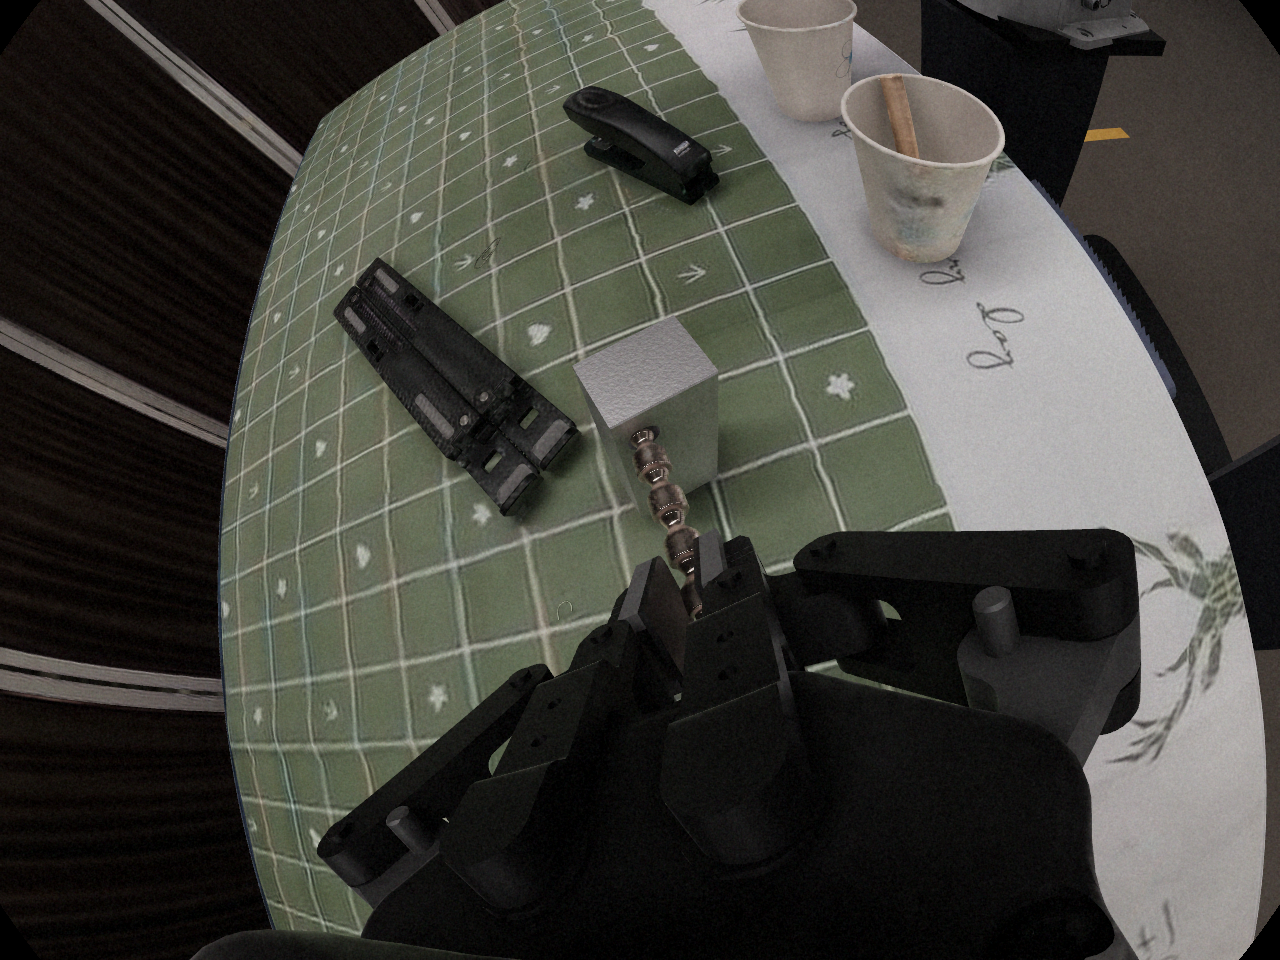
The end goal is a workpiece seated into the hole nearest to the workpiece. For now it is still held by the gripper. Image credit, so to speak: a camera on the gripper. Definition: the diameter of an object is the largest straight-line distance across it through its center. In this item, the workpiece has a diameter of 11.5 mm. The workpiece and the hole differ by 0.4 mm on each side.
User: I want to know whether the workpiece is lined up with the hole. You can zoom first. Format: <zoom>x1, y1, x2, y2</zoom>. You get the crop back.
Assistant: <zoom>560, 340, 750, 530</zoom>
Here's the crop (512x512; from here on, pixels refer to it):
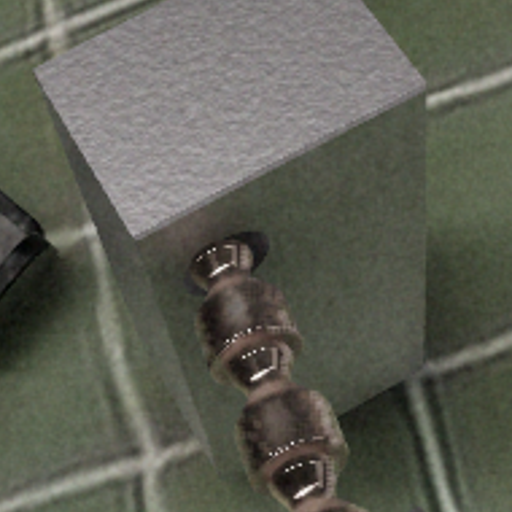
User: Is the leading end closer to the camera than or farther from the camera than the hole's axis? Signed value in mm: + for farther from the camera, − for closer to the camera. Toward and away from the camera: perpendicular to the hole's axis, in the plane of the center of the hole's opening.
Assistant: -4.7
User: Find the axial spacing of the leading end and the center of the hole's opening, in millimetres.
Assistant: 1.3
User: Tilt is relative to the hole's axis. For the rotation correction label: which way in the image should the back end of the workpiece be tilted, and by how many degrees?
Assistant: Right, 9°
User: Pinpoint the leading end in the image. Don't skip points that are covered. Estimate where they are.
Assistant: [219, 259]
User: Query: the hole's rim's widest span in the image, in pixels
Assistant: 98
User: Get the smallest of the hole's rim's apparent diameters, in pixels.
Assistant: 46
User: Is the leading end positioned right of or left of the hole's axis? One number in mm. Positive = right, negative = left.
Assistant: -0.5
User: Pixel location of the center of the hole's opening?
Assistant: [226, 264]
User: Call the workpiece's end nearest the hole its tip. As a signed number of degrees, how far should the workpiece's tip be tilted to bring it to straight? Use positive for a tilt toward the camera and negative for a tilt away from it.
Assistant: +10°
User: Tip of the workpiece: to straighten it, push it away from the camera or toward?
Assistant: Toward
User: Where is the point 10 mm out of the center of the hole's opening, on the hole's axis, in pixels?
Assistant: [265, 324]
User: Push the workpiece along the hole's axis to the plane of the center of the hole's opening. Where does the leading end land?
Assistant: [214, 251]
